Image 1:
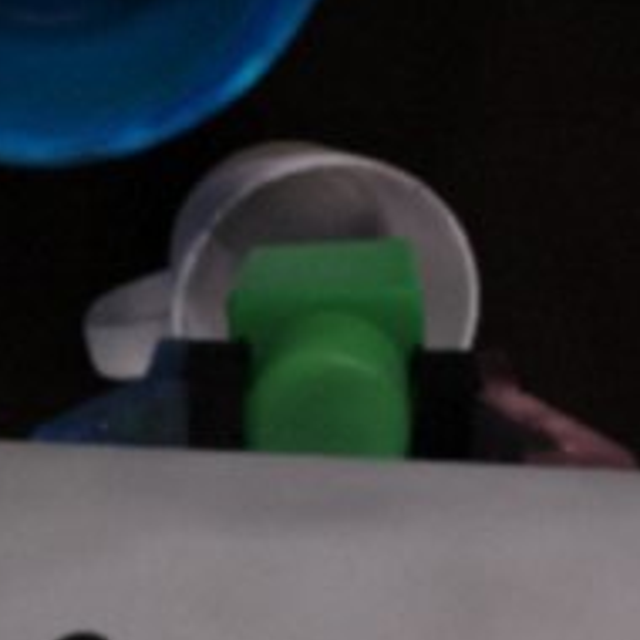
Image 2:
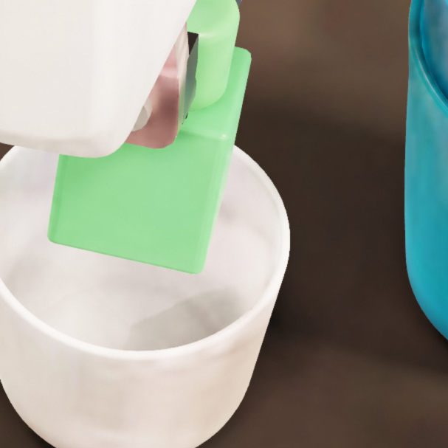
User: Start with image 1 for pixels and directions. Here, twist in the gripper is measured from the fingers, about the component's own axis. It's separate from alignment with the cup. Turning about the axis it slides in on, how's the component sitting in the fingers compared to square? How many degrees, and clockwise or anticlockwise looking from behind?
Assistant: 6 degrees anticlockwise
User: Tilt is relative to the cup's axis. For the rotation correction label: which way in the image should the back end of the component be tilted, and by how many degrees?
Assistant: Right, 16°
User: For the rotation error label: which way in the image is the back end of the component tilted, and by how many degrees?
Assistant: Left, 16°
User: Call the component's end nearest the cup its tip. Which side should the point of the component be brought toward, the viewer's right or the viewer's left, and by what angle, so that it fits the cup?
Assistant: The viewer's left, 16°
